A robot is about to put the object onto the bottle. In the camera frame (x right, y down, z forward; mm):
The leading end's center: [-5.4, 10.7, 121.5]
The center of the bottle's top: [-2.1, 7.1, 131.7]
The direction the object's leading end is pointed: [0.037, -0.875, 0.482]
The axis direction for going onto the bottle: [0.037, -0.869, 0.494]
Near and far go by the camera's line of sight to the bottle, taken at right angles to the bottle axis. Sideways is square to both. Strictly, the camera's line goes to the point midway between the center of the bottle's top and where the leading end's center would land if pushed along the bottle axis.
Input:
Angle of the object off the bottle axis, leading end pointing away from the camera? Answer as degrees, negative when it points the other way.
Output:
-1

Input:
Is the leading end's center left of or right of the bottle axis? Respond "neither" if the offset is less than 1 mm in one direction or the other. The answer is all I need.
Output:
left

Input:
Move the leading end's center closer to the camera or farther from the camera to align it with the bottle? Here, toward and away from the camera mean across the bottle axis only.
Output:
farther
